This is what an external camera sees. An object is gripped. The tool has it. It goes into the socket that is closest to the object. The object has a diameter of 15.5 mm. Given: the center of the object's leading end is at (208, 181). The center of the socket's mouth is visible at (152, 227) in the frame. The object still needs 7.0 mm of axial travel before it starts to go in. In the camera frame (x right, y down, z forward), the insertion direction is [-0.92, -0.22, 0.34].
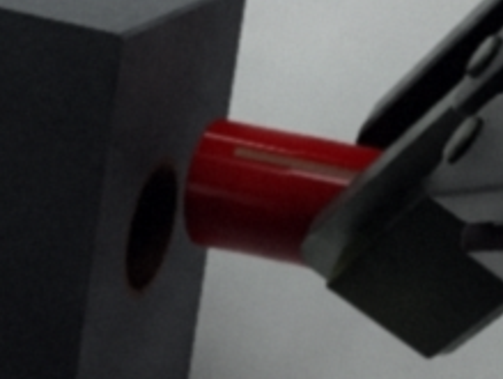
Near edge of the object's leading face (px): (185, 175)
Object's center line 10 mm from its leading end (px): (285, 197)
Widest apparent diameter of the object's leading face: 129 px
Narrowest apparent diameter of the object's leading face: 45 px
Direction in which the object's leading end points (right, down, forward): [-0.90, -0.18, 0.39]
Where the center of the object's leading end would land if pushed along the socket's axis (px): (154, 168)
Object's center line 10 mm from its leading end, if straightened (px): (286, 200)

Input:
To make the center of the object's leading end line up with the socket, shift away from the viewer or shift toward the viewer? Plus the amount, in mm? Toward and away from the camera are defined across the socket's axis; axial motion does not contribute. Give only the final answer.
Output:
4.4 mm away

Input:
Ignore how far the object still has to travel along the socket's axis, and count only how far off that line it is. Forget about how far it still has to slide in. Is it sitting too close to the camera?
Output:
Yes

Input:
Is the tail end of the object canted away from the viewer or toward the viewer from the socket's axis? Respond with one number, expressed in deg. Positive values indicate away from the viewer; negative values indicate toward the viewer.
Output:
-3

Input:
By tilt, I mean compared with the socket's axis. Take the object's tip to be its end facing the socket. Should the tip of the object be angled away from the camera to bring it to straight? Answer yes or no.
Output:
no

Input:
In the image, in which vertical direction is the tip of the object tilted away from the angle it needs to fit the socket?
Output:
Down

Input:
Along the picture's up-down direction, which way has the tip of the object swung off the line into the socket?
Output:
Downward

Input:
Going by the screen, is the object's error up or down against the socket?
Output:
The error is up on the screen.

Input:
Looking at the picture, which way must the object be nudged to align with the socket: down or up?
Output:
Down
